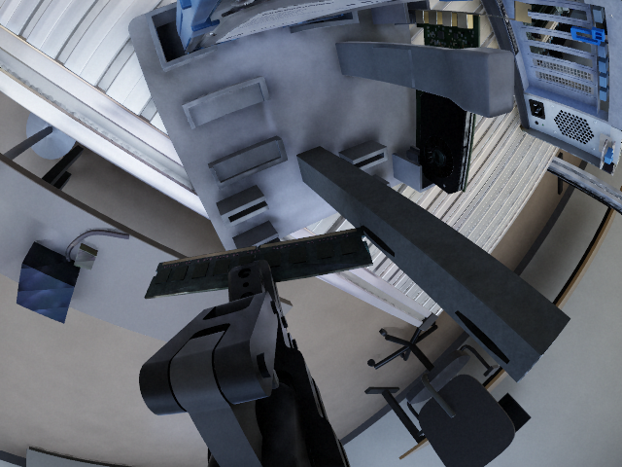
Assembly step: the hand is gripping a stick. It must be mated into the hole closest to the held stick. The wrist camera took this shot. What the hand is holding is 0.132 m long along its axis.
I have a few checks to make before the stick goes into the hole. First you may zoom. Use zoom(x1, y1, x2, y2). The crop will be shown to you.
zoom(120, 130, 430, 440)
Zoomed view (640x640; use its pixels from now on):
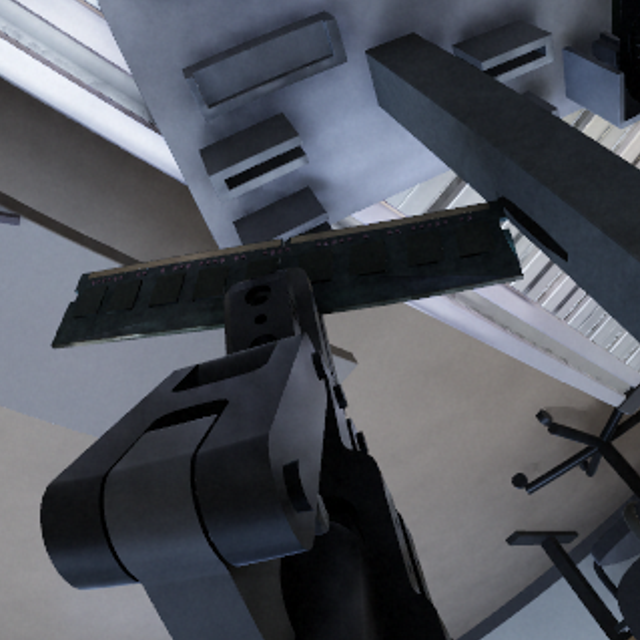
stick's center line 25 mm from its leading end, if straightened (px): (427, 279)
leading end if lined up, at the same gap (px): (506, 237)
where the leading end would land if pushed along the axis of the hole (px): (536, 223)
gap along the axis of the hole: 7.7 mm
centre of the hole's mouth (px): (529, 225)
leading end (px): (511, 236)
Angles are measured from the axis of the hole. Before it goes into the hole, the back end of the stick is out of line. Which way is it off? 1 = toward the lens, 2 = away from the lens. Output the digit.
2
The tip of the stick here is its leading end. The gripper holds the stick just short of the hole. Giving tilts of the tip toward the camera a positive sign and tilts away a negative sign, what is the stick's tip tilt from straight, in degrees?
+16°
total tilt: 23°
